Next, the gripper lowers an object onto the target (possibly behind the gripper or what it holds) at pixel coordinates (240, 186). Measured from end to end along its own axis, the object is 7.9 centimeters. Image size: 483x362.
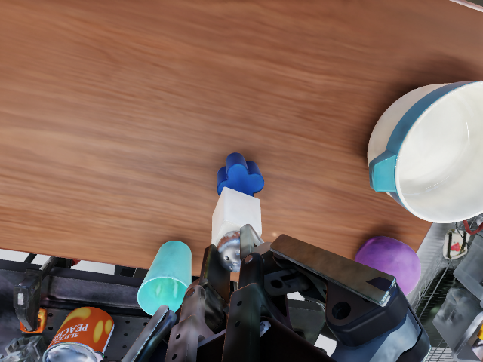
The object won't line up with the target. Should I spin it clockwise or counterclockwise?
Spin it 10.6° clockwise.
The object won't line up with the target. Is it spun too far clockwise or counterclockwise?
It's spun 10.6° too far counterclockwise.
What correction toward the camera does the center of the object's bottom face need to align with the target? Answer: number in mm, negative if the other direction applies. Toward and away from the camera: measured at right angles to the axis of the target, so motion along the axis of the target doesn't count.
15.5
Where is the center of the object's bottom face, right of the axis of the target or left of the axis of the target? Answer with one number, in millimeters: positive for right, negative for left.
-7.5
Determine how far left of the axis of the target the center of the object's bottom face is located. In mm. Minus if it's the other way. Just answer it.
7.5
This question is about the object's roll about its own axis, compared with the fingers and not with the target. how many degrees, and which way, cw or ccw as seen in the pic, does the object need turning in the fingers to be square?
34.3° cw
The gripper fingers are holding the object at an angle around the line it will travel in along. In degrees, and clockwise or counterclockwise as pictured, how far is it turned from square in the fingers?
34.3 degrees, counterclockwise
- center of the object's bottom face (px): (236, 207)
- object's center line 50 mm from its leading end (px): (235, 237)
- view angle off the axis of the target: 22.7°
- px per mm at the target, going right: 1.1
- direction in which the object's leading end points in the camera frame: [-0.01, -0.33, 0.94]
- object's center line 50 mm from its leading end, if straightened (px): (240, 238)
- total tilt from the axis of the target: 4.2°
